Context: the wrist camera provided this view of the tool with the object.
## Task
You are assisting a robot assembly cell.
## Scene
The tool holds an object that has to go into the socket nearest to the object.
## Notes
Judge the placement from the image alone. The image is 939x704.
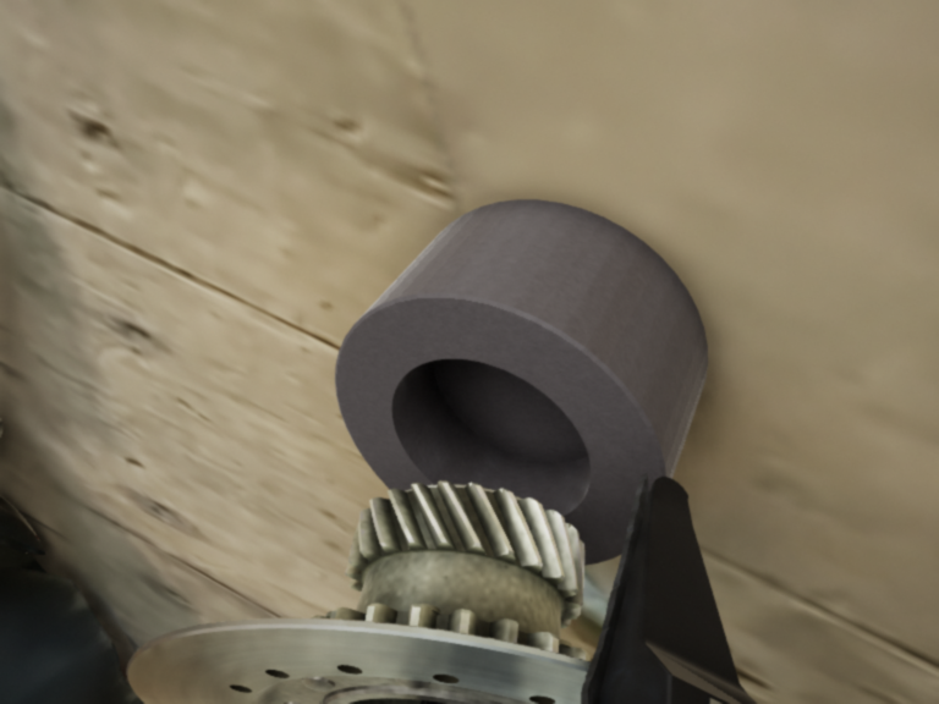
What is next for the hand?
Tilt the object's rear end 19° left and 5° towards the camera, pivoting on its leading end. Move the object 0.66 cm left and 0.39 cm towards the camera. Then push it straight in.

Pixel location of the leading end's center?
(471, 532)

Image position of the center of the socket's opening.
(486, 446)

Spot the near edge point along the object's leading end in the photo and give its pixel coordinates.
(506, 482)

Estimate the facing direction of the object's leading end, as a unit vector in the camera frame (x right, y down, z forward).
[0.14, -0.76, 0.63]

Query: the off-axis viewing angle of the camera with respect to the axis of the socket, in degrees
51°

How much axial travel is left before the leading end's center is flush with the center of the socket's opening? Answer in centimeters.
1.90 cm

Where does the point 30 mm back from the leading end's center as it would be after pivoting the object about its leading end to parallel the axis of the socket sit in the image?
(403, 654)

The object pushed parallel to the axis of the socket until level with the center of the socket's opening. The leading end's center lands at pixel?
(506, 470)
